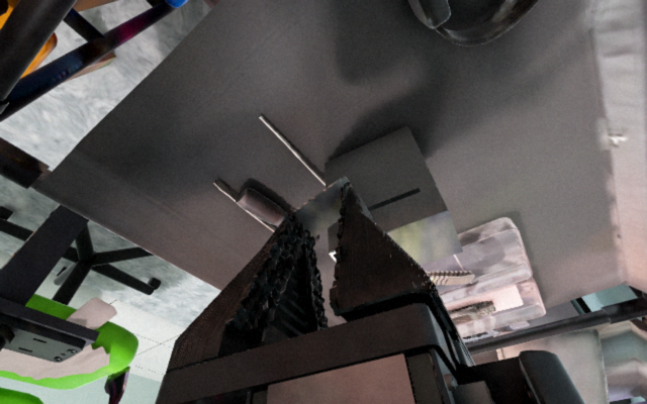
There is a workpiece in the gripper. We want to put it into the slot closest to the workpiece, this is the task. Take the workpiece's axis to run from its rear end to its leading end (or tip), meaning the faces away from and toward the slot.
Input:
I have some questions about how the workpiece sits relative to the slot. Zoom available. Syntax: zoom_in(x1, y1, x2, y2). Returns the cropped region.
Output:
zoom_in(210, 100, 440, 330)
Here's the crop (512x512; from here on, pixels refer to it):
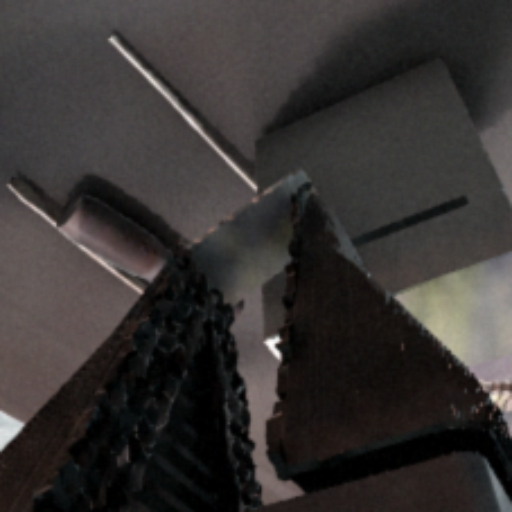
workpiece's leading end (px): [282, 269]
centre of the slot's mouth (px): [404, 223]
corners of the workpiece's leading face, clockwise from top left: [226, 306], [335, 228], [338, 231], [228, 311]
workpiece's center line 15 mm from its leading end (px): [249, 225]
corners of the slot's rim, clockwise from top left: [344, 241], [466, 194], [470, 203], [345, 251]
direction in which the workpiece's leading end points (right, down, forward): [0.47, 0.64, 0.61]
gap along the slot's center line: 19.1 mm
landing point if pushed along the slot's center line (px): [317, 318]
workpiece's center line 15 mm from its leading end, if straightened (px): [249, 225]
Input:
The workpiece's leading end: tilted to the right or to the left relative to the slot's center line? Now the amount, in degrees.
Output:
0°
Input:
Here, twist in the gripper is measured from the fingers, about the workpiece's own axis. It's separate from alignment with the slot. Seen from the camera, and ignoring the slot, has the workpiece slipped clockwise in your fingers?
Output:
No
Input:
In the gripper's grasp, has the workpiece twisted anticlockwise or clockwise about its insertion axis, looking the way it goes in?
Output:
Anticlockwise
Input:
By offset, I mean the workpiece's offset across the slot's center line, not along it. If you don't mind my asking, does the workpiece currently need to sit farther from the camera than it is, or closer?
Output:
farther
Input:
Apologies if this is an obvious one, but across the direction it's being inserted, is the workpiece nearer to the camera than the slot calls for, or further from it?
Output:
nearer
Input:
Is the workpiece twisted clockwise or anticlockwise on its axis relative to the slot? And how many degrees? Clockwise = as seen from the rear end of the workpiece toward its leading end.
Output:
22° anticlockwise
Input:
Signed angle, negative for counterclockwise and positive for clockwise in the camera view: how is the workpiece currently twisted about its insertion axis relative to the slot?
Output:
-22°
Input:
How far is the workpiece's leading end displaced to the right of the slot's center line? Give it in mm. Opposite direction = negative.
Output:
-29.8
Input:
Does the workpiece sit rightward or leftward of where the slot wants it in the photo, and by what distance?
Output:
Leftward, 29.8 mm
